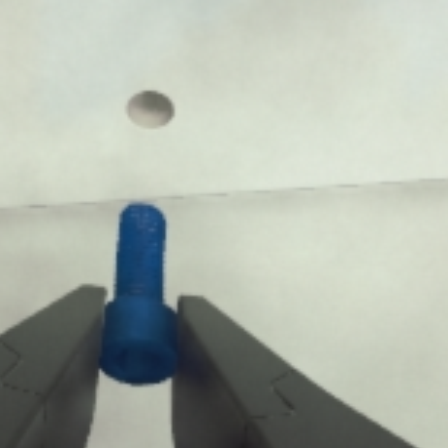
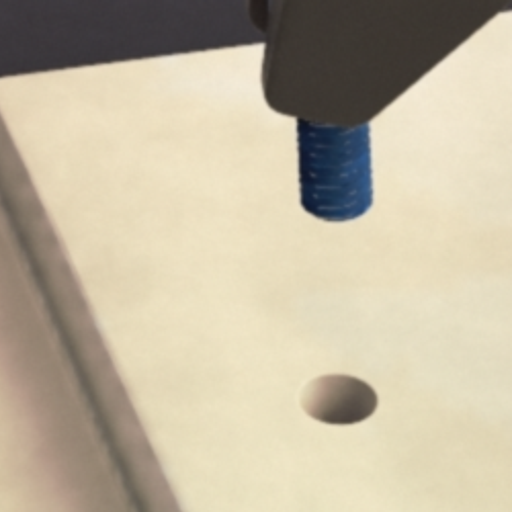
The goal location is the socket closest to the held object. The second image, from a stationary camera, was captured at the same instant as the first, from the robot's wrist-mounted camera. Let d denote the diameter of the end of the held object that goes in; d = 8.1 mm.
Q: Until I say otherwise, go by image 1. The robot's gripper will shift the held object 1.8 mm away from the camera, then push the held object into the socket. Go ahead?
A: No. That move goes the wrong way. Swing the held object's rear end 6° toward the camera, pivoting on its leading end. Move the held object 1.8 mm toward the camera. Then guide it straight in.

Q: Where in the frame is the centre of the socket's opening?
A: (149, 110)

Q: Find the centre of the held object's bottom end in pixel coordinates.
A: (143, 218)

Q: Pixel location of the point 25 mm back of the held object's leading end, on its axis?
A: (138, 346)

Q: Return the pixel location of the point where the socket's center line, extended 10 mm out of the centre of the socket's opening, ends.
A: (147, 144)

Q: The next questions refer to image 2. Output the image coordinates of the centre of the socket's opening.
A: (337, 398)

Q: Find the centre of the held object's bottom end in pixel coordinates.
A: (336, 202)

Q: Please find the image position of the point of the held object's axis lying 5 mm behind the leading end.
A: (335, 164)

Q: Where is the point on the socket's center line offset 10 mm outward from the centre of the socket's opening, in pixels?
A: (342, 329)

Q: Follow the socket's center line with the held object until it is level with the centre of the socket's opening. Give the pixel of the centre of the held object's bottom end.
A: (322, 398)

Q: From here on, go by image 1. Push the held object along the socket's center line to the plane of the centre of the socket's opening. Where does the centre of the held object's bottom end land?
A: (149, 118)
